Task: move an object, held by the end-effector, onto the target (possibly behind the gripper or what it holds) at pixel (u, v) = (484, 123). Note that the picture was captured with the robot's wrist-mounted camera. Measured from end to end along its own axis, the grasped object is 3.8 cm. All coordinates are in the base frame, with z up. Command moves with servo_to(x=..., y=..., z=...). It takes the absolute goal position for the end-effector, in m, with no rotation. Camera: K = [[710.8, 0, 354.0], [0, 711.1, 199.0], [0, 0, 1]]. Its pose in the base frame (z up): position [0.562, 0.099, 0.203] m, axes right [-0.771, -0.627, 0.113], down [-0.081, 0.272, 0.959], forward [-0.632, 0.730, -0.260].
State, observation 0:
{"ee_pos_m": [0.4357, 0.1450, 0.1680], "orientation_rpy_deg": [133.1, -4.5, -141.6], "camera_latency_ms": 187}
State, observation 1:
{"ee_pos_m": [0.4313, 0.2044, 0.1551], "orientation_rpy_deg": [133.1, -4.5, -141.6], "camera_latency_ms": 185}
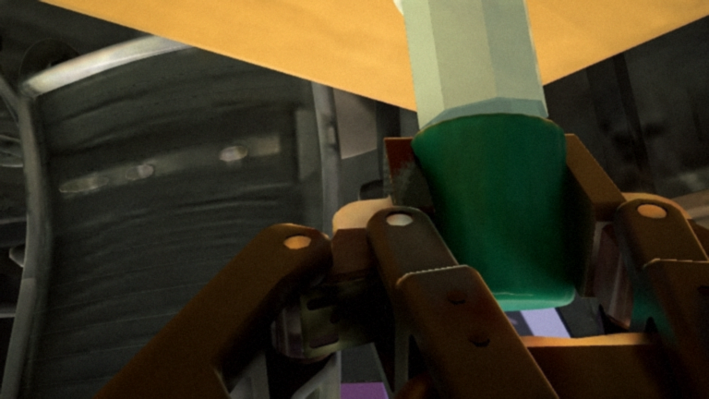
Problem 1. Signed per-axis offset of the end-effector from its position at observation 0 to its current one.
[-0.0044, 0.0594, -0.0129]
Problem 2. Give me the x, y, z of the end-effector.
[0.4313, 0.2044, 0.1551]
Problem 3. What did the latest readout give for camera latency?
185 ms
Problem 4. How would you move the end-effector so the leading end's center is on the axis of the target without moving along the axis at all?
servo_to(x=0.4334, y=0.2027, z=0.1551)
